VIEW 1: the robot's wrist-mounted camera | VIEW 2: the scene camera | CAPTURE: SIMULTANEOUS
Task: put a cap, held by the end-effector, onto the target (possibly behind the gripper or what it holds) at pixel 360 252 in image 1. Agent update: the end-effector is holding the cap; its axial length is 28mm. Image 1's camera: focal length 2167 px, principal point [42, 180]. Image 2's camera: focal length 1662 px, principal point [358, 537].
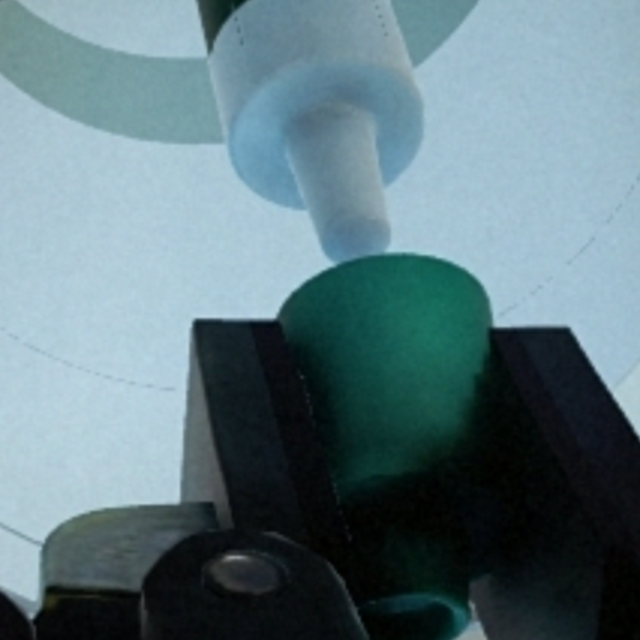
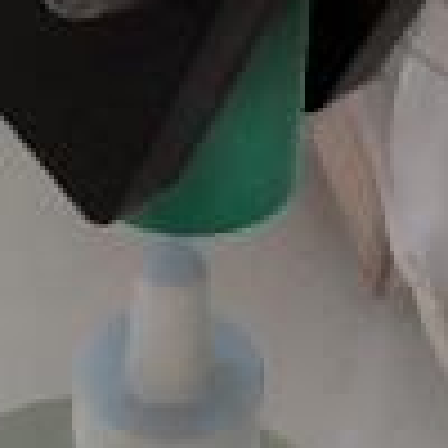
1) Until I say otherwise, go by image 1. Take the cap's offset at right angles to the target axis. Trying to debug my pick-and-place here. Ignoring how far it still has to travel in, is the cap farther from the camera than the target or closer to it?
Closer
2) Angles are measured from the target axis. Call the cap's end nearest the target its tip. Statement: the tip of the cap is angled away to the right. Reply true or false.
true
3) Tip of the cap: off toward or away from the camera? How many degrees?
Toward, 9°
